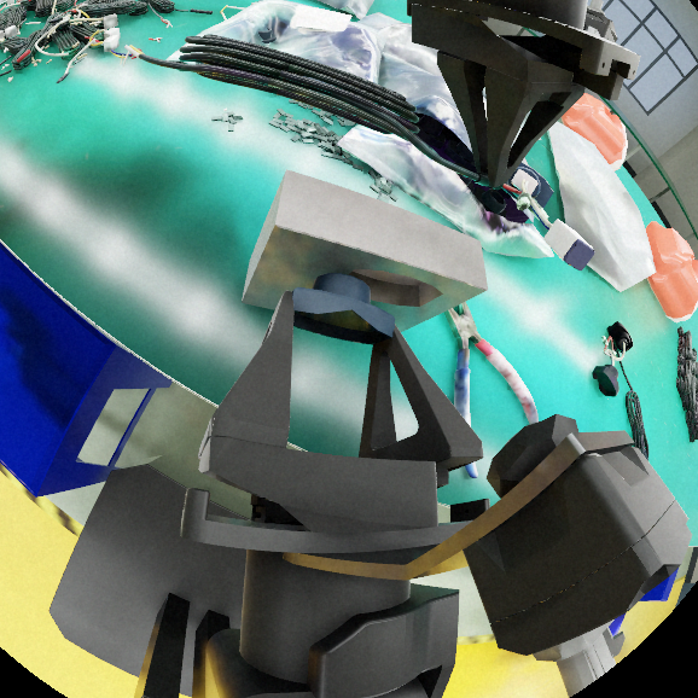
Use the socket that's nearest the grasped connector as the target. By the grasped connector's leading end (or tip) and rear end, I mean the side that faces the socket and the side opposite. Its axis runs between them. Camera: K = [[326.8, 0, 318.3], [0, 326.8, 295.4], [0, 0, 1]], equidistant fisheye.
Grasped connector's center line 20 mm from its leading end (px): [337, 322]
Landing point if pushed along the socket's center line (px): [343, 275]

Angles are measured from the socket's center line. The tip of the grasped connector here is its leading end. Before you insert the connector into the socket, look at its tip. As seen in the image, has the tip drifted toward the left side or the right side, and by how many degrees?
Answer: The right side, 5 degrees

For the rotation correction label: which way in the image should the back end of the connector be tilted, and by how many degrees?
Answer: Right, 5°

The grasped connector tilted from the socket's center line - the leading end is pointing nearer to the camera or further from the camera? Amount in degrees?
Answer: Nearer, 1°
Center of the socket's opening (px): [391, 290]
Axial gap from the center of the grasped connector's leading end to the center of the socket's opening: 5 mm
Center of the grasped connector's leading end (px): [343, 283]
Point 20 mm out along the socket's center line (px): [391, 325]
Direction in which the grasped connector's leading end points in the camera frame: [0.16, -0.91, 0.37]

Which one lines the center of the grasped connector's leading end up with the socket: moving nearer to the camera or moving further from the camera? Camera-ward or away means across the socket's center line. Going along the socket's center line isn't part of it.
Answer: Further

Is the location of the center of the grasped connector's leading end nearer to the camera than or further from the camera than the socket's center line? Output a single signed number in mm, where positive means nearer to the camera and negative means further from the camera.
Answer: 15
